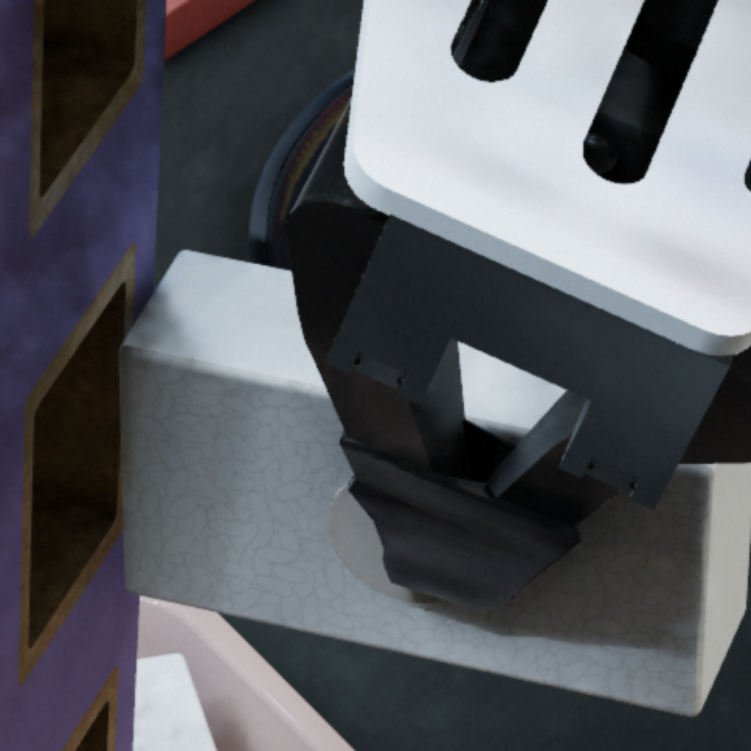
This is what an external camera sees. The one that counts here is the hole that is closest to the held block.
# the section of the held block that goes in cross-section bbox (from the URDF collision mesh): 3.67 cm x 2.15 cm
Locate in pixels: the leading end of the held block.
[150, 420]
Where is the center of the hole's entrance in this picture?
[76, 466]
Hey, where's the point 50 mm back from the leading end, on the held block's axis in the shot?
[556, 506]
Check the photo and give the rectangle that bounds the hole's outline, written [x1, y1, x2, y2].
[28, 276, 126, 653]
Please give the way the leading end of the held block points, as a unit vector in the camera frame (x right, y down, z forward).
[-0.94, -0.20, 0.28]
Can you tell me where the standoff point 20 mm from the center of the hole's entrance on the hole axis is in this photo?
[234, 521]
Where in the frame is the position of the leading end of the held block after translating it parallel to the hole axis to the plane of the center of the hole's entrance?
[127, 412]
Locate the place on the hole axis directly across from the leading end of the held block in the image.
[100, 475]
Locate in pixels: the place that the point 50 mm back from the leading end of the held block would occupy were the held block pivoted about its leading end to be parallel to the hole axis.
[544, 556]
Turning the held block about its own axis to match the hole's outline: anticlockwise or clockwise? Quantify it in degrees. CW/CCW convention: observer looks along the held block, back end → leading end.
Anticlockwise, 6°
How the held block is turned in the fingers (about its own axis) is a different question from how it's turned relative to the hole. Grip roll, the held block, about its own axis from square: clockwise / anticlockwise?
Clockwise
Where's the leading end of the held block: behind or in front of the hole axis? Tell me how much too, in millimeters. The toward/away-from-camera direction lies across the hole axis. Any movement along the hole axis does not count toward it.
Behind, 12.5 mm
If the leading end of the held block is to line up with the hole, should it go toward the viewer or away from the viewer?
Toward
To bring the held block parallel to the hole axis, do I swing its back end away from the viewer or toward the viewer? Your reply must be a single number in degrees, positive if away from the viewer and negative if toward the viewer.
1
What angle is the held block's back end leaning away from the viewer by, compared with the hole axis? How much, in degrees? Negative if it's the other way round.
-1
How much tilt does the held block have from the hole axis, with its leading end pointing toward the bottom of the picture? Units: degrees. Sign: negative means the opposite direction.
7
